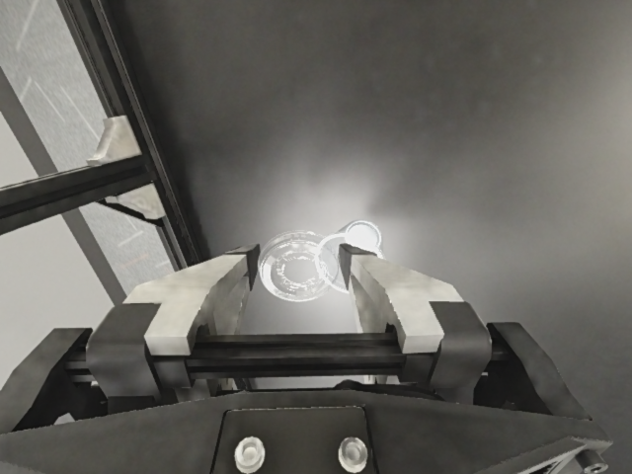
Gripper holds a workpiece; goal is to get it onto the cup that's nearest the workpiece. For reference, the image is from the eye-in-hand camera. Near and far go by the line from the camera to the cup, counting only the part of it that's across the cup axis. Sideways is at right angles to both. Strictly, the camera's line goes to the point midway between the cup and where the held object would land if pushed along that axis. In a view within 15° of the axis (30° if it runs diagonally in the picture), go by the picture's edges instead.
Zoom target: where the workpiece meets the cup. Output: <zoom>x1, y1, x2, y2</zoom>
<zoom>190, 110, 420, 340</zoom>
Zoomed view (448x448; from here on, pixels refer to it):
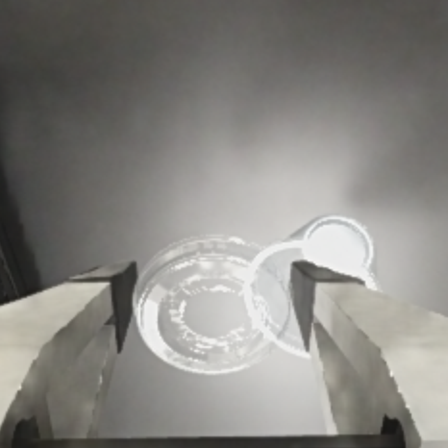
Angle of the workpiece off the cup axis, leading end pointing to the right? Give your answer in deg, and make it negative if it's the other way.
-23
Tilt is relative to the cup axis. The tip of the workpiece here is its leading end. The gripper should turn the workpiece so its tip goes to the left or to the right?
So the tip goes to the right.
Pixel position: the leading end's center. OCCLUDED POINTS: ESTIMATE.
(213, 304)
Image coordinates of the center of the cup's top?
(309, 303)
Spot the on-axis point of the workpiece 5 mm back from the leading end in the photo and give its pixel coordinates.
(213, 314)
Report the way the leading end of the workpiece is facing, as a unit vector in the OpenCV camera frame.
[-0.05, -0.53, 0.85]
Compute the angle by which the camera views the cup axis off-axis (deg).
38
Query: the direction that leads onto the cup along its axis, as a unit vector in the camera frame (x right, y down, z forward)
[0.37, -0.46, 0.81]
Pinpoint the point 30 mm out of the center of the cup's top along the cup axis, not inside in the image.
(276, 368)
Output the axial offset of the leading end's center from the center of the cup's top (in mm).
11.9
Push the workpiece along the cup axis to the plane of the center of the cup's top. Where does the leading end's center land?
(229, 283)
